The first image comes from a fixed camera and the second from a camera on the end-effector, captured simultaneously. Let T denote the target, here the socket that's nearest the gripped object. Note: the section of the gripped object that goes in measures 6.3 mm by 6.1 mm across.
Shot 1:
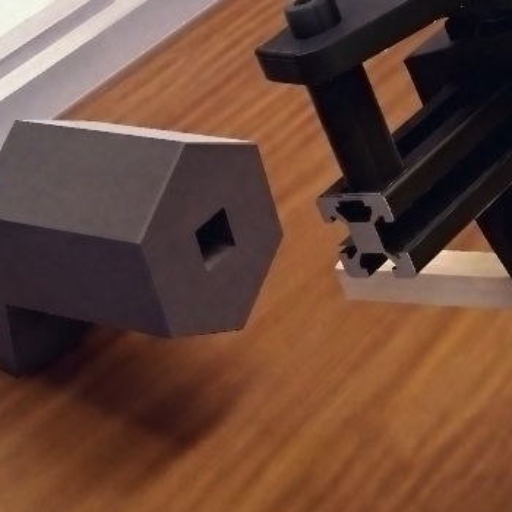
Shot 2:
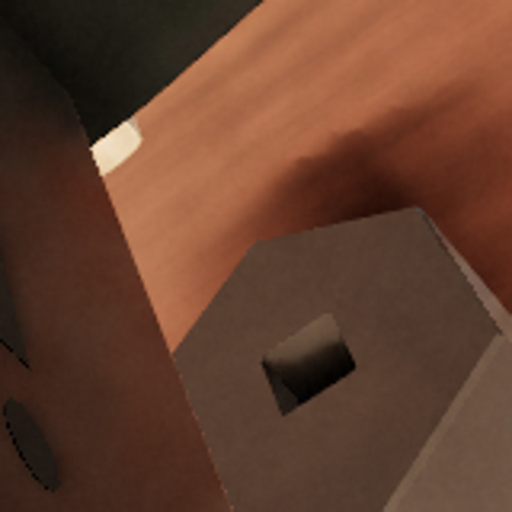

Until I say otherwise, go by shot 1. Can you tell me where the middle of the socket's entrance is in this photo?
(215, 239)
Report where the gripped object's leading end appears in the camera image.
(348, 272)
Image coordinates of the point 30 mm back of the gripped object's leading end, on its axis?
(506, 278)
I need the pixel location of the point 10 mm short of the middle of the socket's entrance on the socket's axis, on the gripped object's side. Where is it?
(263, 247)
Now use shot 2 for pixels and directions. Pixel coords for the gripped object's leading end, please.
(111, 145)
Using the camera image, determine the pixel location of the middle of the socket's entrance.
(306, 362)
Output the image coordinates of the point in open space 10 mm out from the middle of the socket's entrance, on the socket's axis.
(236, 280)
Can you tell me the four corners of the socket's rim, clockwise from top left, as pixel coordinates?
(259, 357), (329, 310), (357, 368), (282, 417)
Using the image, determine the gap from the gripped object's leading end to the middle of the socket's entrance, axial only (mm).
24.7 mm
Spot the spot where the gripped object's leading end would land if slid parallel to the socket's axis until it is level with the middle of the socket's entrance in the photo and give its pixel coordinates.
(283, 346)
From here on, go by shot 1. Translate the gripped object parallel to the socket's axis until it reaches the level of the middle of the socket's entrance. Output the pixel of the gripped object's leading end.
(226, 251)
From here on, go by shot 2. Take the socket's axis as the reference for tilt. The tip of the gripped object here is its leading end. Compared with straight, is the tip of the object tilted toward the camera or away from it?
The tip is tilted 8° away from the camera.
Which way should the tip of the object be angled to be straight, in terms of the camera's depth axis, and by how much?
Toward the camera, 8°
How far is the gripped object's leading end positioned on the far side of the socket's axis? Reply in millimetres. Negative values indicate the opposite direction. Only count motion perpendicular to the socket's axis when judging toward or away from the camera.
3.5
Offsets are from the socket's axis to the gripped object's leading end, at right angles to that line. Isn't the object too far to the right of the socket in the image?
No
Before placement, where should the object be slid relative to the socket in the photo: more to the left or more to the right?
It should be slid more to the right.
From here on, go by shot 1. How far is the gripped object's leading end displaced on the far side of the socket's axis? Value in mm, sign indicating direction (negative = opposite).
3.2
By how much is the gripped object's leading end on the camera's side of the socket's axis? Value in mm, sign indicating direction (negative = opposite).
-3.2
